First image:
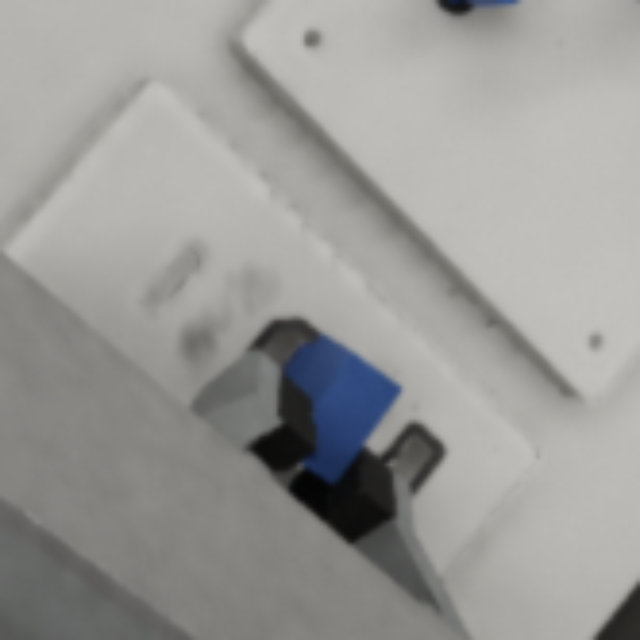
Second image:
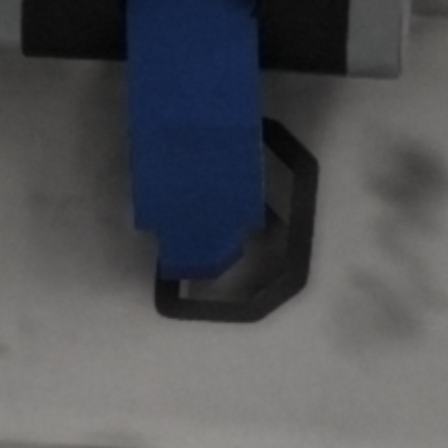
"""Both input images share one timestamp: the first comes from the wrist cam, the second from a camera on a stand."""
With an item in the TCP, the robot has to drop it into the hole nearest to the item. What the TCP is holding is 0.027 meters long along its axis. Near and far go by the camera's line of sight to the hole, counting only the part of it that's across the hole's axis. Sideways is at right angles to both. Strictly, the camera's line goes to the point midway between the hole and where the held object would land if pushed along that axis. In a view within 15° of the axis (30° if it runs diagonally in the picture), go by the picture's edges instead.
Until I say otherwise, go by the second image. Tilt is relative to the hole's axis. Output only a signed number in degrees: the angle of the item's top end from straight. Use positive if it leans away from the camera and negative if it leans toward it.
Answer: 4
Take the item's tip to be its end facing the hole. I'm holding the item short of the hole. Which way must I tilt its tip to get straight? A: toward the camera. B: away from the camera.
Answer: B
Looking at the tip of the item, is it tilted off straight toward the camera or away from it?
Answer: Toward
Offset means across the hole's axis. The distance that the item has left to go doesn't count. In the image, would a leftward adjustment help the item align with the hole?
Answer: No
